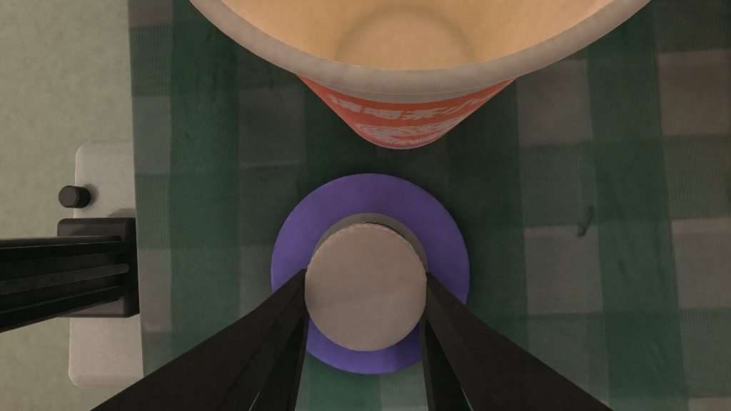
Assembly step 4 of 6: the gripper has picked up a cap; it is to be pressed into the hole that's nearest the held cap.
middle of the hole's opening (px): (368, 272)
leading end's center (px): (365, 279)
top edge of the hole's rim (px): (368, 221)
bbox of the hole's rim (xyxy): [318, 221, 419, 323]
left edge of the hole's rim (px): (318, 272)
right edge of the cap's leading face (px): (421, 278)
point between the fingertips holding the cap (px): (365, 285)
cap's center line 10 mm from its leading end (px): (365, 285)
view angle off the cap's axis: 11°

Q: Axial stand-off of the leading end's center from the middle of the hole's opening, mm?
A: Can't tell exactly when looking along the axis: roughly 3 to 18 mm. A look from the side would settle it.
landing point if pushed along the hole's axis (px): (368, 273)

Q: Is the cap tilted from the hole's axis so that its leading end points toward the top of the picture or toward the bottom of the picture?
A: up

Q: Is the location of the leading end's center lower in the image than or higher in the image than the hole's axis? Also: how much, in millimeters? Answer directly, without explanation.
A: 0.2 mm lower

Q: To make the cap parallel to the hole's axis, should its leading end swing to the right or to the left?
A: right
